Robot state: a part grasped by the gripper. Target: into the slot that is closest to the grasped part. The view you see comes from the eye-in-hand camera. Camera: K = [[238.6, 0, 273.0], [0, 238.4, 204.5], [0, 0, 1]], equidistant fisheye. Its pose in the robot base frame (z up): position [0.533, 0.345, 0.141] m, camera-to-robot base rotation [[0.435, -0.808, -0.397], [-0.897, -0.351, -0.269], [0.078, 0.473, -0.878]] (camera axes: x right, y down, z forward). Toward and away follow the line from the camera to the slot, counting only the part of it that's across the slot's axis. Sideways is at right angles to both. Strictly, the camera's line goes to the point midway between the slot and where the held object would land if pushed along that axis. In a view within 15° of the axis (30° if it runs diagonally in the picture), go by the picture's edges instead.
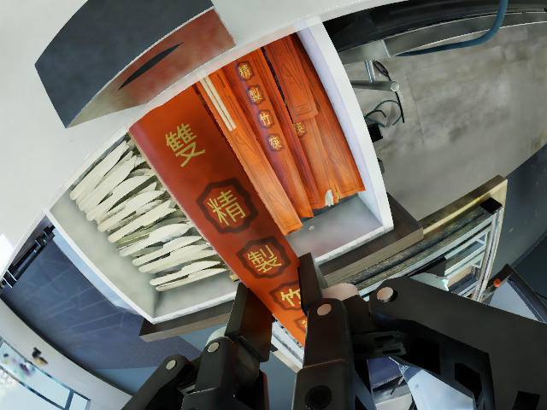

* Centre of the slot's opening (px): (148, 65)
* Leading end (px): (156, 106)
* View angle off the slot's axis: 73 deg
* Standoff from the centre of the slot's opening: 15.0 mm
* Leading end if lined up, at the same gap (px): (168, 99)
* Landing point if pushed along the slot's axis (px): (135, 70)
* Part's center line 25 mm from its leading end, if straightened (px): (195, 167)
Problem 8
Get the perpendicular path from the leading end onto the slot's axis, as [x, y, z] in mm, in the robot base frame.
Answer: [2.5, -1.9, -4.6]
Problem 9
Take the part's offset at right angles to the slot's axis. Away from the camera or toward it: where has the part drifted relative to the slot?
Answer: Toward it
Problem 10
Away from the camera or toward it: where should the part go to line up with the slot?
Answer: Away from it
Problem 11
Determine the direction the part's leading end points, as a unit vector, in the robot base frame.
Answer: [0.59, 0.81, -0.05]
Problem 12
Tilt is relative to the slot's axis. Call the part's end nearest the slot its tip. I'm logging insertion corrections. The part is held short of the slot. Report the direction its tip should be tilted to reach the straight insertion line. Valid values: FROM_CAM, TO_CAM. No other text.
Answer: TO_CAM
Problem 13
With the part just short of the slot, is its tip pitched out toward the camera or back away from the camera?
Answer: Back away from the camera
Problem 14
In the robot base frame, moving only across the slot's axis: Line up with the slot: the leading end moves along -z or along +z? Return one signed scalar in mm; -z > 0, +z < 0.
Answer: 4.6
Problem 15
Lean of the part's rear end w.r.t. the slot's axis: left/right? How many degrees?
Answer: 0 deg
